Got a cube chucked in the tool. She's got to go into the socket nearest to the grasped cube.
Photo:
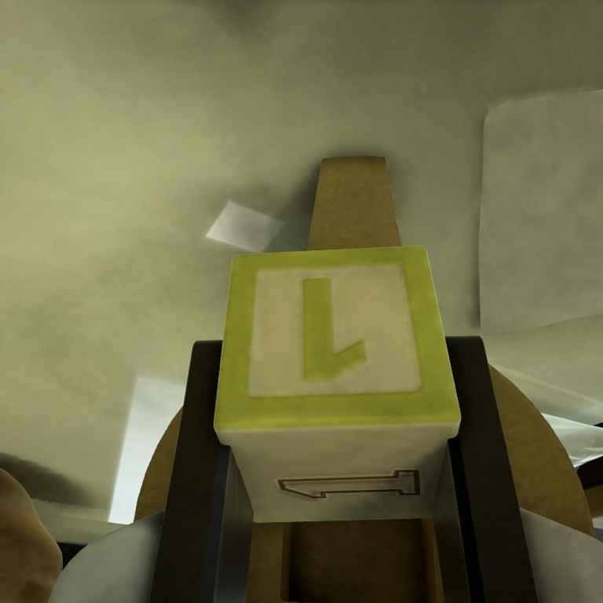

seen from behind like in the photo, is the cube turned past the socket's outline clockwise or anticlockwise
anticlockwise
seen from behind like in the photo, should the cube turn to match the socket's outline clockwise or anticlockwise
clockwise
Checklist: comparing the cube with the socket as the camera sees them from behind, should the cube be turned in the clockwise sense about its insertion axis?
Yes
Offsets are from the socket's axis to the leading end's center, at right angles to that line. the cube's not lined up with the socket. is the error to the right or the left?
to the left
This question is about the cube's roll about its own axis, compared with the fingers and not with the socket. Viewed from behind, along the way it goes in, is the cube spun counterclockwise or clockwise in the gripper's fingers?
counterclockwise
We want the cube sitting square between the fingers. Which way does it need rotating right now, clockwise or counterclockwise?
It needs rotating clockwise, by 2°.
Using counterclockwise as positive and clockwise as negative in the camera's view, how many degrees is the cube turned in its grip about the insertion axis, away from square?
+2°
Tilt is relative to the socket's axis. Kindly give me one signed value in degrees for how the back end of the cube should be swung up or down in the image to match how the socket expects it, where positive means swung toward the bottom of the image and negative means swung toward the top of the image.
+11°
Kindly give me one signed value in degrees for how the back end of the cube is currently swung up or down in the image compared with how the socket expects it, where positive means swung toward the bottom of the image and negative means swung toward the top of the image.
-11°
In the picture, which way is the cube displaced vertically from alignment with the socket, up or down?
Up
